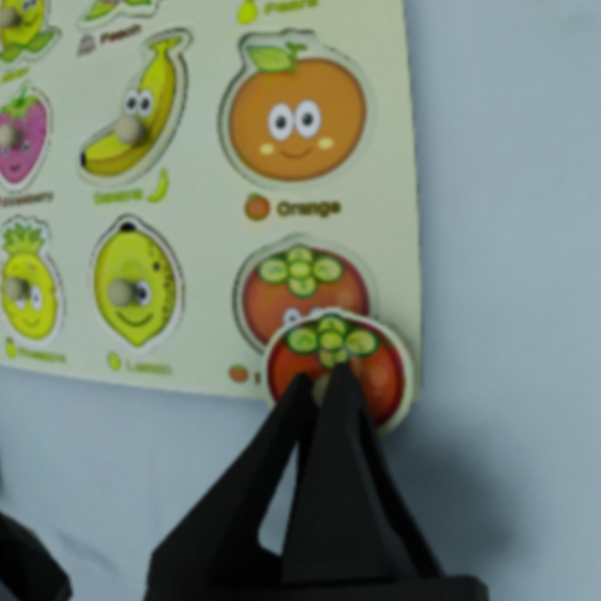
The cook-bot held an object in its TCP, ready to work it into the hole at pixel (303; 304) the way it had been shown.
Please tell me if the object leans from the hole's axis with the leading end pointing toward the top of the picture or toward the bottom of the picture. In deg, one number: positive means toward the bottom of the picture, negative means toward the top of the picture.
+6
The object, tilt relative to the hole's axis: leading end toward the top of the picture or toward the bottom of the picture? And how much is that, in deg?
6° down
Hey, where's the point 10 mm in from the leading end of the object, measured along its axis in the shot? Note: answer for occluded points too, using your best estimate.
(326, 383)
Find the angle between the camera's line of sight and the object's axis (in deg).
22
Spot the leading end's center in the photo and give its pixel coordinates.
(336, 377)
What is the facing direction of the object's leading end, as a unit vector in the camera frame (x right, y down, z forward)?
[0.33, 0.03, 0.94]
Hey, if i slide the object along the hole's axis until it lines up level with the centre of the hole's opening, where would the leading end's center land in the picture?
(341, 370)
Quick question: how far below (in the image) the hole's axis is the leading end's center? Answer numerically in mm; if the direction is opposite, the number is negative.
+22.9
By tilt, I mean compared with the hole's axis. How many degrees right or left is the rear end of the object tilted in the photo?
4° left.
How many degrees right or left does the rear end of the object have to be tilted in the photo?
4° right.
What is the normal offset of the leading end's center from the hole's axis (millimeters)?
26.8
